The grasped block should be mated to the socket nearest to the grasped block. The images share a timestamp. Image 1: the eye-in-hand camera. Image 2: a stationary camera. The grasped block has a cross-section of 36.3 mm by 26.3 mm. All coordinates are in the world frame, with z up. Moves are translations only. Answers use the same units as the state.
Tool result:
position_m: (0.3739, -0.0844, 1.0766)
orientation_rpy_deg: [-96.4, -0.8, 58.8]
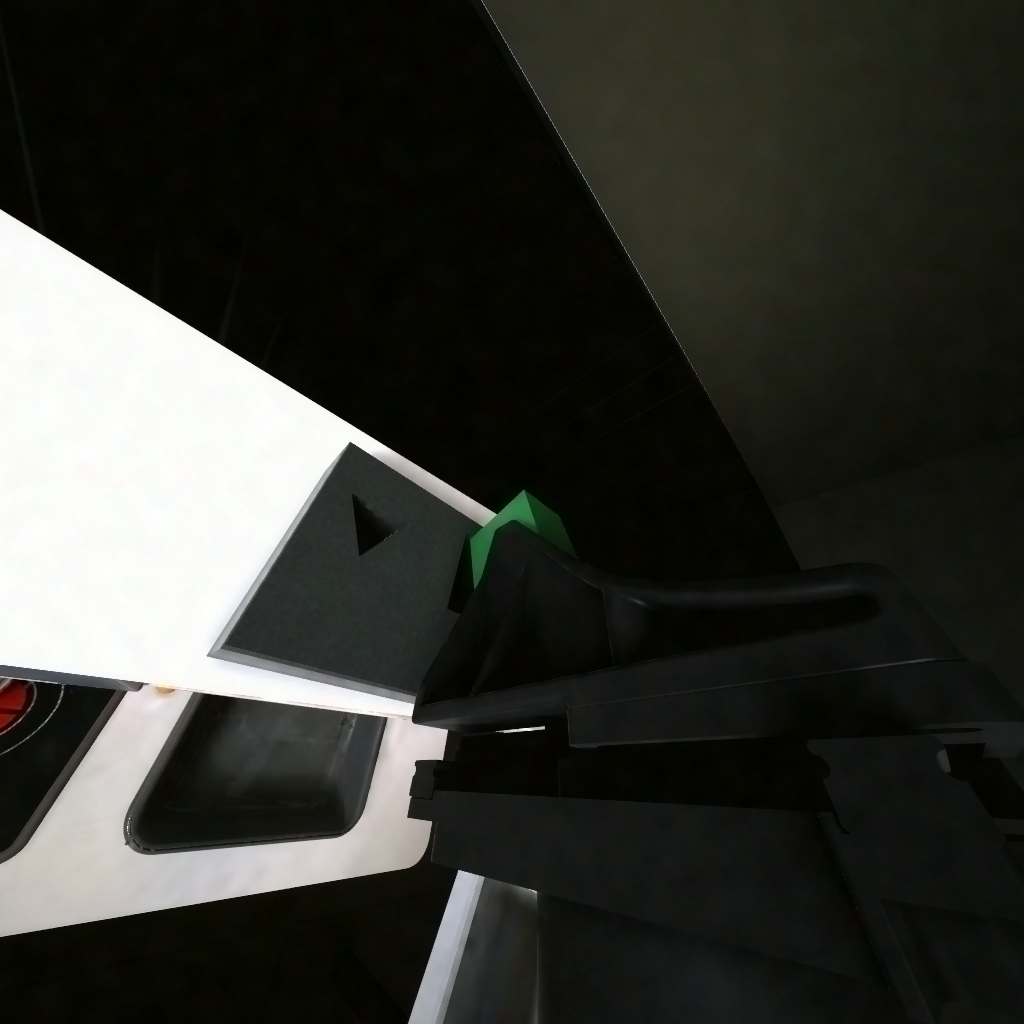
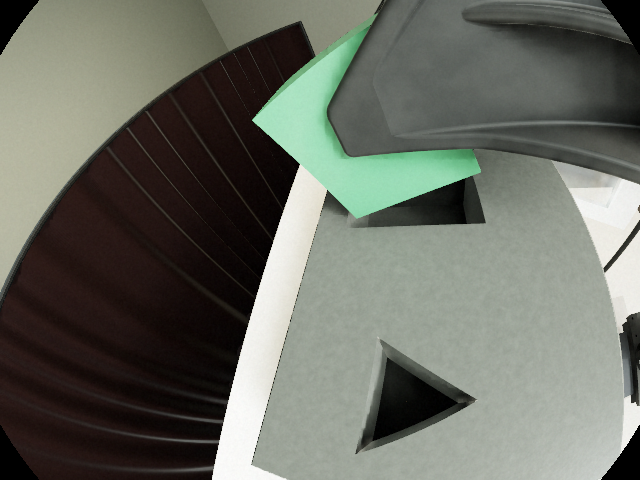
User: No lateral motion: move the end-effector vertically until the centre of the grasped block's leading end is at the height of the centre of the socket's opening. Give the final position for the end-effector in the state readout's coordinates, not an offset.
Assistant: (0.3739, -0.0844, 1.0678)
